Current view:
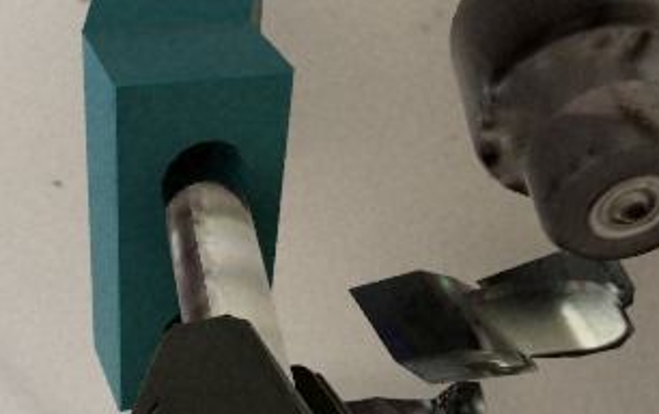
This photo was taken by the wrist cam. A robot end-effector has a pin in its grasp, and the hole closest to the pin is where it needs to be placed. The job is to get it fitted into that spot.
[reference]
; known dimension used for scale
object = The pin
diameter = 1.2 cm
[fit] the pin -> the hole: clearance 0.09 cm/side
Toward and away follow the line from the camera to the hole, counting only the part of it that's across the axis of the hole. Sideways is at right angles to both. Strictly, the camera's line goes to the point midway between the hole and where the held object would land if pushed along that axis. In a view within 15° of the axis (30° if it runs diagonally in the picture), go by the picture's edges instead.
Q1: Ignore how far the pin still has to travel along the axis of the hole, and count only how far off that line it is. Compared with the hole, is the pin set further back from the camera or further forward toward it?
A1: Further back

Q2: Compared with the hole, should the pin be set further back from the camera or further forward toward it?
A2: Further forward

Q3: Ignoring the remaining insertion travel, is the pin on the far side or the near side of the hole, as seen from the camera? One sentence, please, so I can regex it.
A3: It is on the far side.

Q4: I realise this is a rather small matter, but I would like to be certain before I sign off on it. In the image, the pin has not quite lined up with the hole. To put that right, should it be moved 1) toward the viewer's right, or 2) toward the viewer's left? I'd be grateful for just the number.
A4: 1

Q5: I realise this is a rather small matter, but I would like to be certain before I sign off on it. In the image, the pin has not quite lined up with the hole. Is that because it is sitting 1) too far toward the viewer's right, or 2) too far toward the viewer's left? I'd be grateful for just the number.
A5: 2

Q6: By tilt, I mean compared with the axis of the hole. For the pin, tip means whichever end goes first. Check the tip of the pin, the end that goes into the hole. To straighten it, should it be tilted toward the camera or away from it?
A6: Away from it

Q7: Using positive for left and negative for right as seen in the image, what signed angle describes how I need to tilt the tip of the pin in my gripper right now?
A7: 13°

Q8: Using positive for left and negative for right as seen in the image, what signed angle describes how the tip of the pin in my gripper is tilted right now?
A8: -13°
